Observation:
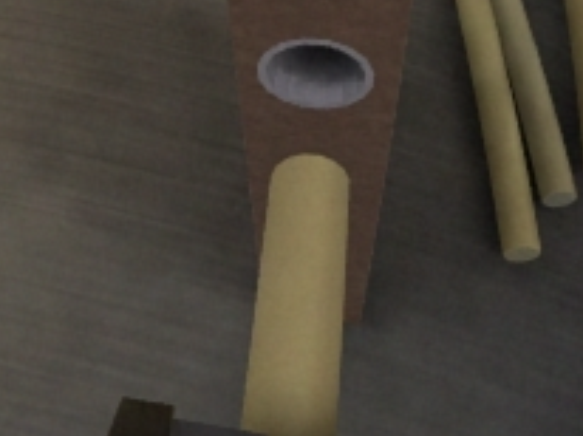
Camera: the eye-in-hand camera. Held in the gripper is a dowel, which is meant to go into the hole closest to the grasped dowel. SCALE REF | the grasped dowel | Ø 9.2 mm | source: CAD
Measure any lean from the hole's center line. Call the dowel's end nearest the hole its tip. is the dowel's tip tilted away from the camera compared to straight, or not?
yes
